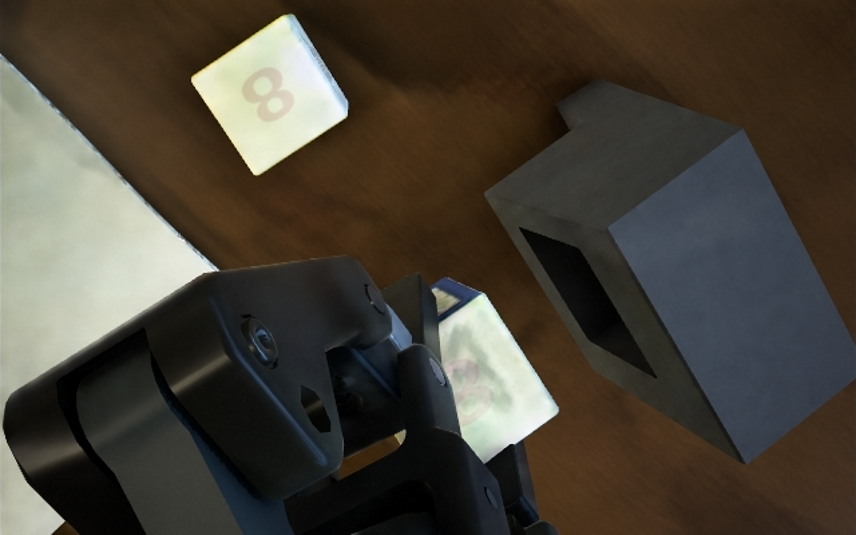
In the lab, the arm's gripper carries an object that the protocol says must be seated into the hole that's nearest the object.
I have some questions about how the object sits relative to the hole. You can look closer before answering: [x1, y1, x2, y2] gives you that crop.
[280, 40, 690, 450]
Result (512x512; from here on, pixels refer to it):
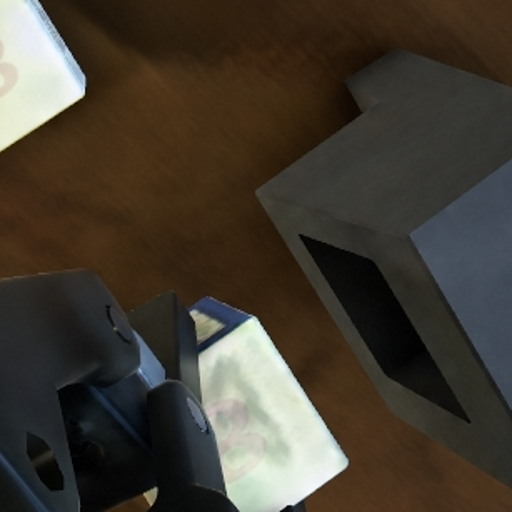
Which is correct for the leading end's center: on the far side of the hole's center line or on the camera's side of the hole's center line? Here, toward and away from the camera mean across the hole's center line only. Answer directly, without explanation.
Camera's side
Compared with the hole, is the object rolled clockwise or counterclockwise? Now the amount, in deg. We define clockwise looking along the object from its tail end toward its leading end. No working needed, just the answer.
Counterclockwise, 5°
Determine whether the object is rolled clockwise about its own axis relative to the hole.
No
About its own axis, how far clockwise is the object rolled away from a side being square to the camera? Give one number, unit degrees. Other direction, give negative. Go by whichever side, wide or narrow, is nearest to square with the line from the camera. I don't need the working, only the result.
18
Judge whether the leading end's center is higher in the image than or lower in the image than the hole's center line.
Higher
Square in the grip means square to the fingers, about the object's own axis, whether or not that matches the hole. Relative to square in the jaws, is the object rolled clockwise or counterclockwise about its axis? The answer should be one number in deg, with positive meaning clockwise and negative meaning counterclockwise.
-9
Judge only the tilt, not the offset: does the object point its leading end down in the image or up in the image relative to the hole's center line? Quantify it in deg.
Down, 1°
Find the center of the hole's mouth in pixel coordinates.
(380, 323)
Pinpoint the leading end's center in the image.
(276, 374)
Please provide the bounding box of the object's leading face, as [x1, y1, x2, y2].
[207, 293, 353, 465]
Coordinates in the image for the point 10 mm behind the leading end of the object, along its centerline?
(228, 408)
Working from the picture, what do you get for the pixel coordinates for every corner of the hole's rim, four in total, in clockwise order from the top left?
(296, 232), (374, 260), (473, 425), (385, 375)
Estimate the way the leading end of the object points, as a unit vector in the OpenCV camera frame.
[0.81, -0.57, 0.13]
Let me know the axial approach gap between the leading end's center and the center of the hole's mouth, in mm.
22 mm
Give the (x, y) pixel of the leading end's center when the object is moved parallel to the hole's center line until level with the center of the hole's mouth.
(378, 298)
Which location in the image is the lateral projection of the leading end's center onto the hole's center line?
(282, 396)
